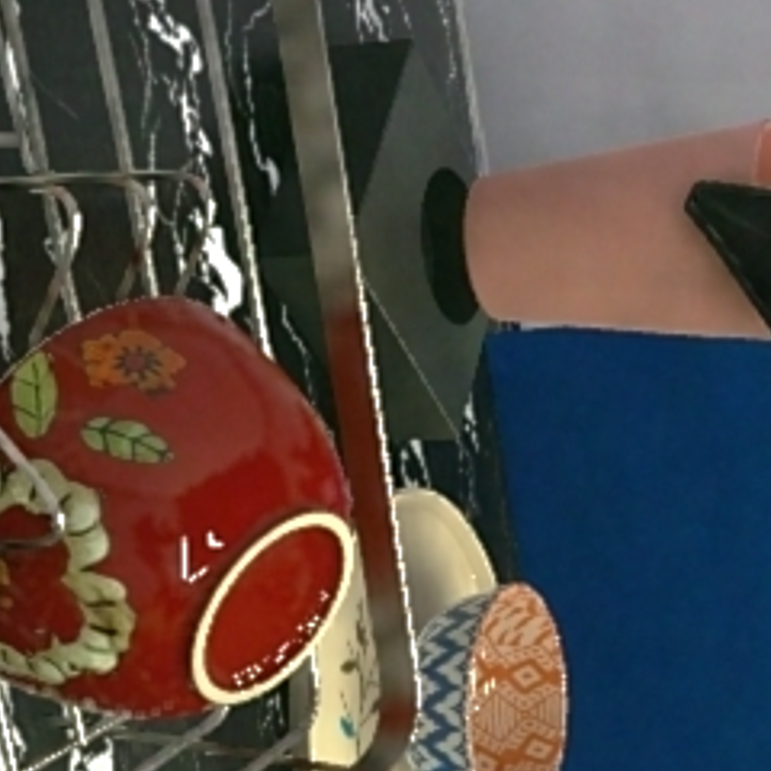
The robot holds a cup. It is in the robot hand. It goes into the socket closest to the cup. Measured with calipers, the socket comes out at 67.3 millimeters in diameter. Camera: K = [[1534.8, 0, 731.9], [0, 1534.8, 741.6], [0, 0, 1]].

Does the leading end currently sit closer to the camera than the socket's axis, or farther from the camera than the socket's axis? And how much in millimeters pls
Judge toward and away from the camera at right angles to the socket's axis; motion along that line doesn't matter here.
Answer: Unclear from this view: probably between 9.0 mm closer and 6.0 mm farther. A closer look or another angle would help.
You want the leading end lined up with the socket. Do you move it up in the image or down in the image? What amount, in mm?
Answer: Up, 1.4 mm
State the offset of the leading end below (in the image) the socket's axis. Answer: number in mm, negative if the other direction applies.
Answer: 1.4
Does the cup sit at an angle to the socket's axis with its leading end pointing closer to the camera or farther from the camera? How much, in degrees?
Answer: 0°
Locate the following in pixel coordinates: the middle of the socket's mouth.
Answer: (453, 247)
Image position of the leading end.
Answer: (490, 248)
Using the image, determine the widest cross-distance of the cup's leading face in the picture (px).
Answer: 144 px
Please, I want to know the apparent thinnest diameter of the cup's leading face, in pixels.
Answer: 52 px
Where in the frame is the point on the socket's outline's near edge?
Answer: (421, 249)
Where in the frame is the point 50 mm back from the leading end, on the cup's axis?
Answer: (598, 243)
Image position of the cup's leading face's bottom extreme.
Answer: (497, 319)
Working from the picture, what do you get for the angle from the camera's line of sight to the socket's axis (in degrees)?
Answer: 66°
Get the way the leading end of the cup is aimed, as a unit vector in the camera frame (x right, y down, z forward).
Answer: [-0.97, -0.03, 0.24]
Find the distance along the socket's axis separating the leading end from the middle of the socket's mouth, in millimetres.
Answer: 20.2 mm
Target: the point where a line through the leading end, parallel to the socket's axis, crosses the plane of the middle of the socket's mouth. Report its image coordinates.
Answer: (448, 251)
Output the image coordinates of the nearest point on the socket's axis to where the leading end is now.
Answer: (496, 245)
